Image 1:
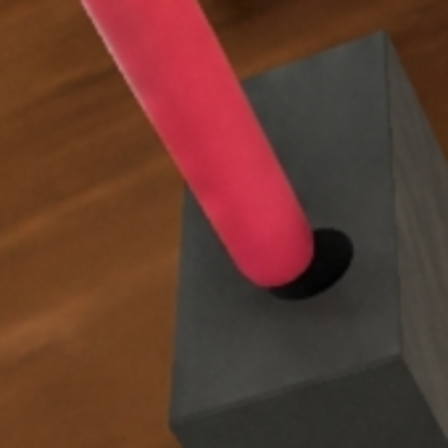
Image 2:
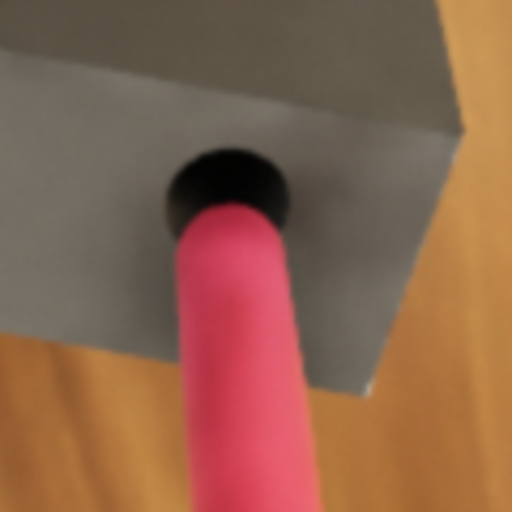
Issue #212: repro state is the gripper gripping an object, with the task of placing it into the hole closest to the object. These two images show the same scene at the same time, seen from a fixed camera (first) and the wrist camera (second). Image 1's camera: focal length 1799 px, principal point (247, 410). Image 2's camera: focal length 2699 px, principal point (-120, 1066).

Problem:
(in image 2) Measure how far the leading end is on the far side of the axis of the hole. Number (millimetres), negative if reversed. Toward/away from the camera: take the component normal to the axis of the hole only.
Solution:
2.4

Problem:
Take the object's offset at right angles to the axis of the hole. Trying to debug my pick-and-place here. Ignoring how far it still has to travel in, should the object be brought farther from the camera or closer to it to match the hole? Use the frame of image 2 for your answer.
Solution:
Closer

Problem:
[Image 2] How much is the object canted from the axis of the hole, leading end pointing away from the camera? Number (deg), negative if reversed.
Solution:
1
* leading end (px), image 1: (284, 266)
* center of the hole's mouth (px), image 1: (308, 264)
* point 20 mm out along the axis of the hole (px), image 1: (232, 128)
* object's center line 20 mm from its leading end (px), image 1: (209, 129)
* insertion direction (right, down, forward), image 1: [0.41, 0.62, 0.67]
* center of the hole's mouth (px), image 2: (226, 205)
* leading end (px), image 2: (227, 238)
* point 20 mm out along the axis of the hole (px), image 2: (239, 339)
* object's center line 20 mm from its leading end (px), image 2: (241, 370)
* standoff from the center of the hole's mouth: 1.3 mm
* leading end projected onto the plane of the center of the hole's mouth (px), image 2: (226, 230)
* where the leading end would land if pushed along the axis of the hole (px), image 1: (289, 274)

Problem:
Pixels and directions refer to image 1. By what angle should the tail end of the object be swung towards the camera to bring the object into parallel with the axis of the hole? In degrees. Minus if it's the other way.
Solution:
0
